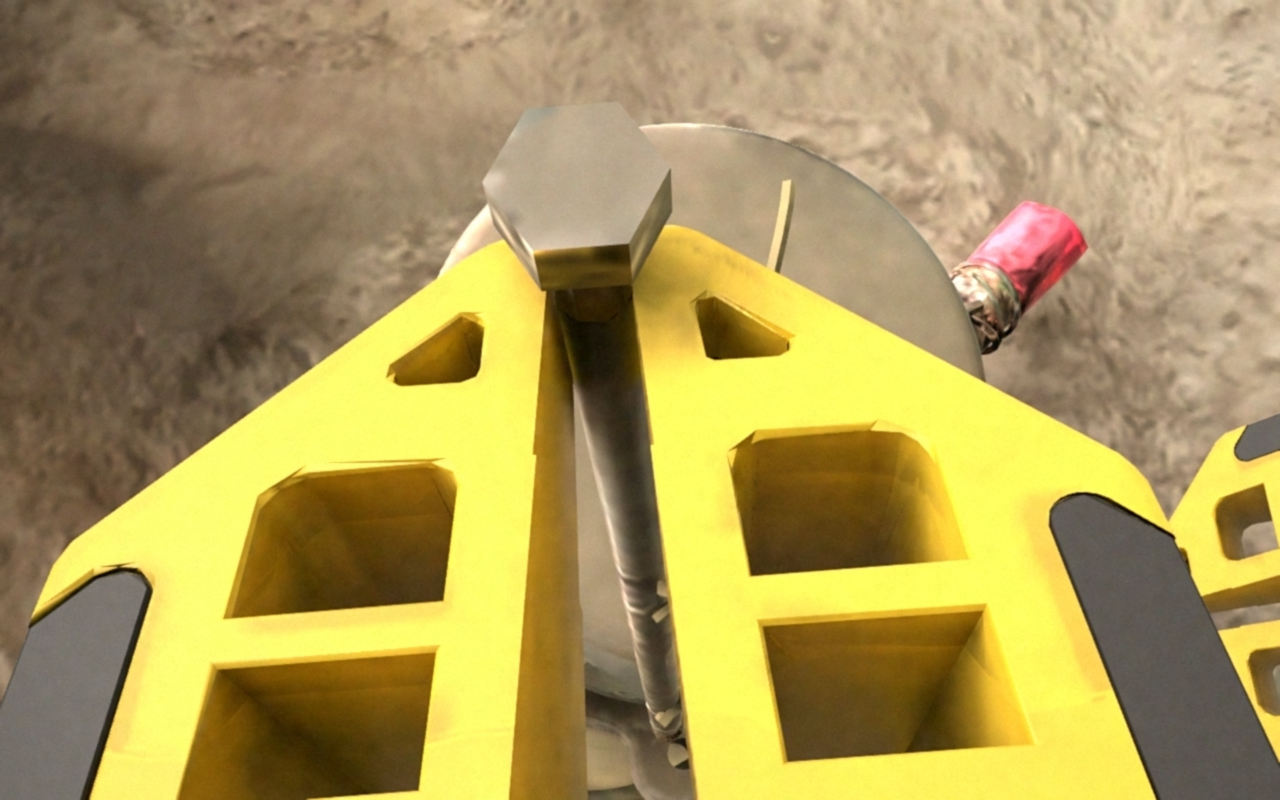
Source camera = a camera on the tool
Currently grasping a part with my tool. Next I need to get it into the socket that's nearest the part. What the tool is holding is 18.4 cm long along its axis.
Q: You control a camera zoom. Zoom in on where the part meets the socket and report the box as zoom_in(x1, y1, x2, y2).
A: zoom_in(500, 590, 710, 800)
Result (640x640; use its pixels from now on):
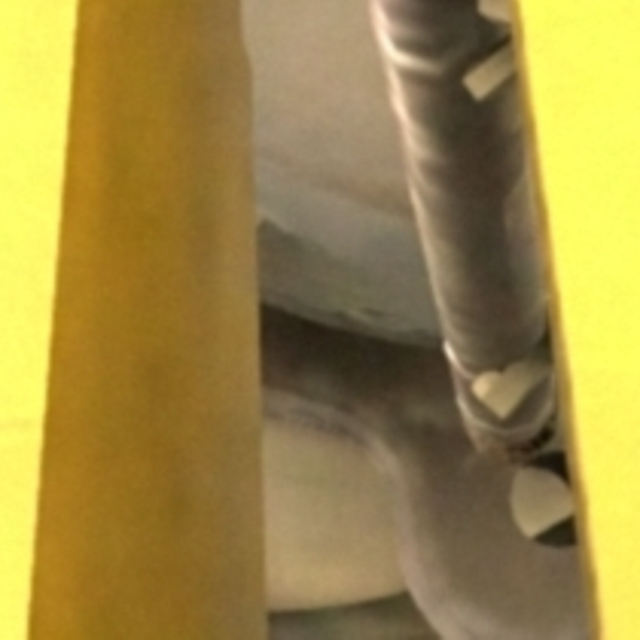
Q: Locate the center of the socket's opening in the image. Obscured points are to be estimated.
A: (557, 499)
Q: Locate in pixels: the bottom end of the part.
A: (511, 418)
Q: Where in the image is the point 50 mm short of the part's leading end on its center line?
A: (479, 234)
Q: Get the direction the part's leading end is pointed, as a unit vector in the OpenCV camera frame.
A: [0.05, 0.38, 0.92]
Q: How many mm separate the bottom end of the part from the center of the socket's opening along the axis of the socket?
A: Can't tell exactly when looking along the axis: about 5 to 34 mm. A look from the side would settle it.
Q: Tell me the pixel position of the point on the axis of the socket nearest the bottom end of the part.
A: (628, 458)
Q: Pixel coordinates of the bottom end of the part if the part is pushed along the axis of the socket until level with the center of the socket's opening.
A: (450, 462)
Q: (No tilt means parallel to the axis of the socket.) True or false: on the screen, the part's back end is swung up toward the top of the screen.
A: True
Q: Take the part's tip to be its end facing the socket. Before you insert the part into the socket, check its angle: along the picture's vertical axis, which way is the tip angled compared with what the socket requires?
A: Down
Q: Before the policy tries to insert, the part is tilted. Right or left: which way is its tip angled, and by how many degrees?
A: Right, 11 degrees
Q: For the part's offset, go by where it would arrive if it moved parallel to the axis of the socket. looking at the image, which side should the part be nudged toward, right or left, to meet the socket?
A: right
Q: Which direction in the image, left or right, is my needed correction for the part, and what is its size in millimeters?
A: Right, 6.7 mm
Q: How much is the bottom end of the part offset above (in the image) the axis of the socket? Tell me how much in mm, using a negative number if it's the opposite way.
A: 2.1
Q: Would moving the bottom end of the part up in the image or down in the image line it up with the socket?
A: down
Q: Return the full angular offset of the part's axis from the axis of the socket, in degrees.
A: 11°
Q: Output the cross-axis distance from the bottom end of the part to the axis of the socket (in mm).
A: 7.0 mm
